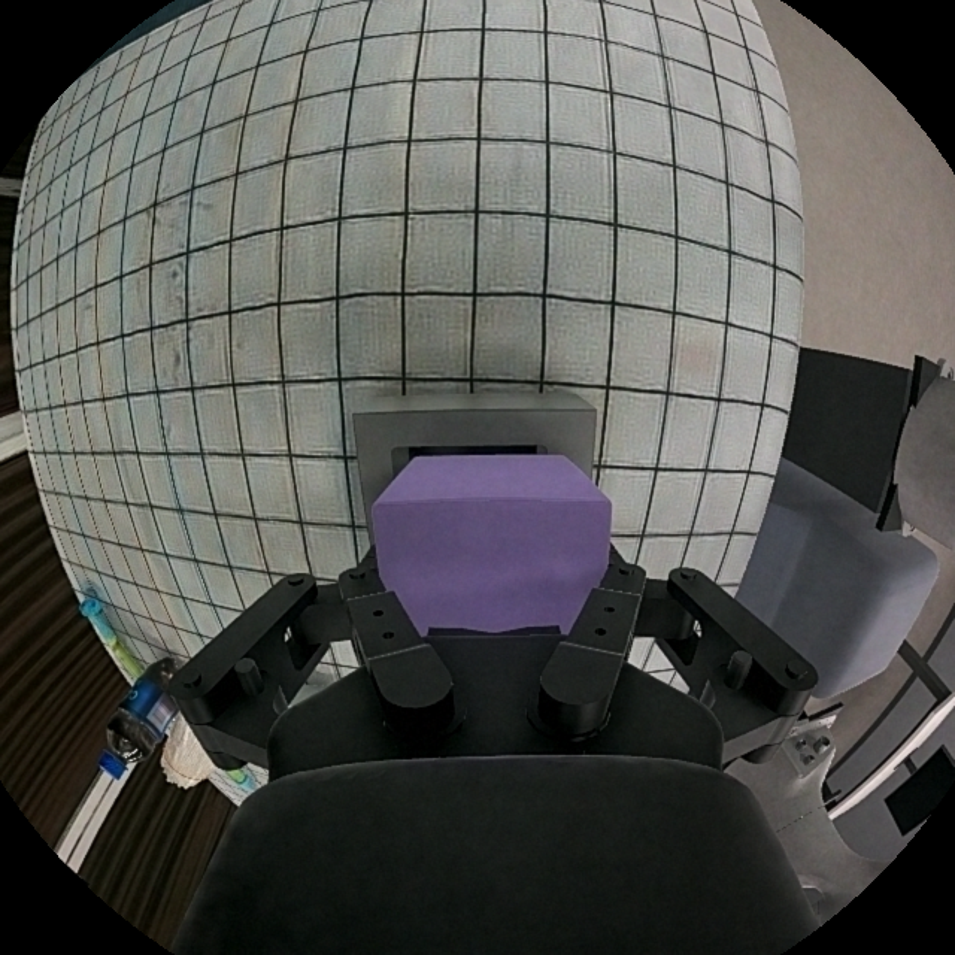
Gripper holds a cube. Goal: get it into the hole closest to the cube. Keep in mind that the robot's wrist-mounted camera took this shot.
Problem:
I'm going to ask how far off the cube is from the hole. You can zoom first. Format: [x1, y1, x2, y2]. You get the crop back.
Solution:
[300, 400, 640, 740]
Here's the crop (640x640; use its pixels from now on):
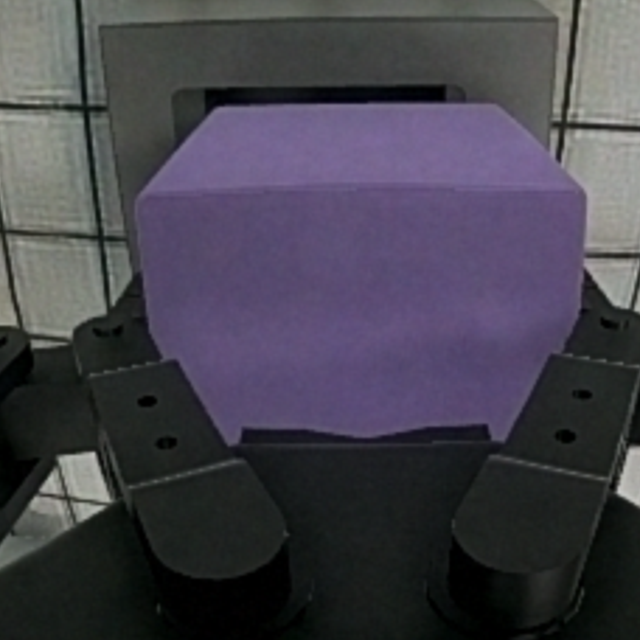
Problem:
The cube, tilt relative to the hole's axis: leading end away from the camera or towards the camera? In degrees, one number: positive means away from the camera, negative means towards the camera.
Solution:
7.2
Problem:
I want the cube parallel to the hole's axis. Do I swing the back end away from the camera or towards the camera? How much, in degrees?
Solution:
7.2° away
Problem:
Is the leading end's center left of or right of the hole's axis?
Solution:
right
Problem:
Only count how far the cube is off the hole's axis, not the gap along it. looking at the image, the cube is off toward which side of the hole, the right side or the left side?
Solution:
the right side
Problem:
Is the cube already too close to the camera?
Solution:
No
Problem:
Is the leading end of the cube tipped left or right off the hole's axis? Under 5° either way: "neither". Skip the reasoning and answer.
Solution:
neither
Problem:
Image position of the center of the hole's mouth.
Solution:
(321, 219)
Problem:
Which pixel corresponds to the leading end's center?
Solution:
(360, 238)
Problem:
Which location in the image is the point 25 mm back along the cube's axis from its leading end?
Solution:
(361, 280)
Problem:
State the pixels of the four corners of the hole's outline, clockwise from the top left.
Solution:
(169, 88), (467, 84), (453, 329), (197, 329)
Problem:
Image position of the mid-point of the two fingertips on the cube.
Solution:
(360, 286)
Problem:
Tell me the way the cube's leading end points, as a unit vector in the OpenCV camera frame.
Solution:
[0.02, -0.24, 0.97]
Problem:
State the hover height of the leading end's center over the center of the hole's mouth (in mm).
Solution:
5
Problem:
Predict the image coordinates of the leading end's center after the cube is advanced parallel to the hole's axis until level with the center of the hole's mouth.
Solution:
(360, 229)
